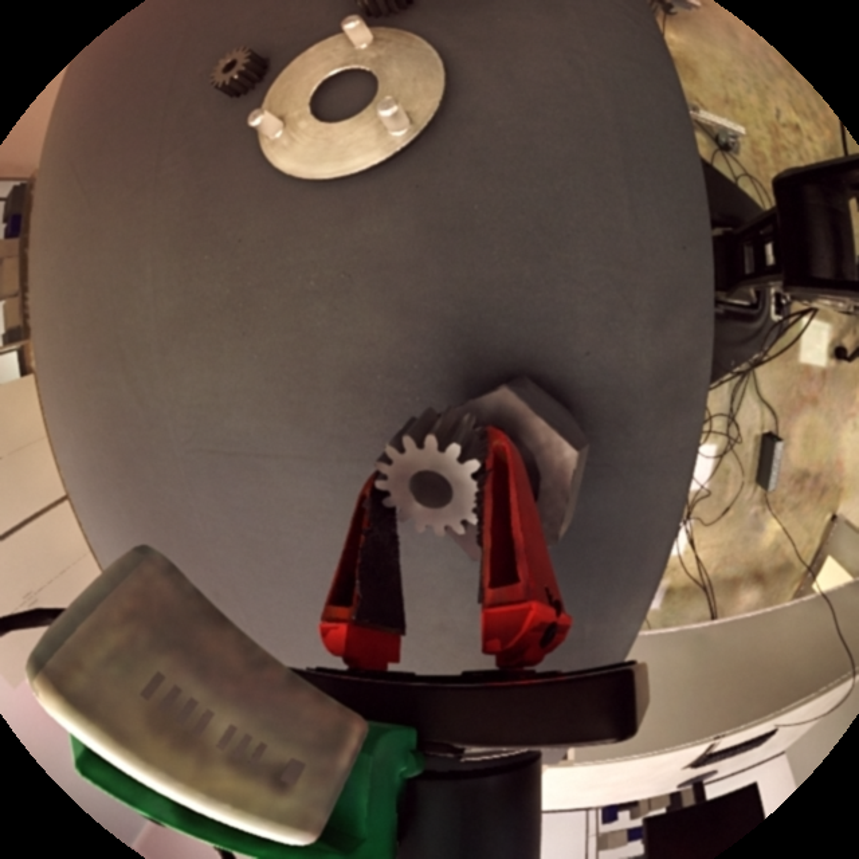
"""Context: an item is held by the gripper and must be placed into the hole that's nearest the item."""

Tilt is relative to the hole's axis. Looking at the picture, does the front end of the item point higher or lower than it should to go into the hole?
higher
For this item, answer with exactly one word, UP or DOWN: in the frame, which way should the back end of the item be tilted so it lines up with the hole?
UP
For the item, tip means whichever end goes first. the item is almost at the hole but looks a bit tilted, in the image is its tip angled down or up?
its tip is angled up.
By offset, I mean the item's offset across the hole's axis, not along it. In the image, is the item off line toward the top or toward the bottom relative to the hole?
Toward the top
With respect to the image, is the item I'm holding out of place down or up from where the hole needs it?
up
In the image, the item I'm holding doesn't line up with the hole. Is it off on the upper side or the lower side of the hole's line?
upper
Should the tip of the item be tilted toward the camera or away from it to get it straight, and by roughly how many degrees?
Toward the camera, 5.1°
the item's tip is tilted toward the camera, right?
no
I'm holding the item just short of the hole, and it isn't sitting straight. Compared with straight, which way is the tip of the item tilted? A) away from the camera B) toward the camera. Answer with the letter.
A
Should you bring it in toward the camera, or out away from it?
In toward the camera
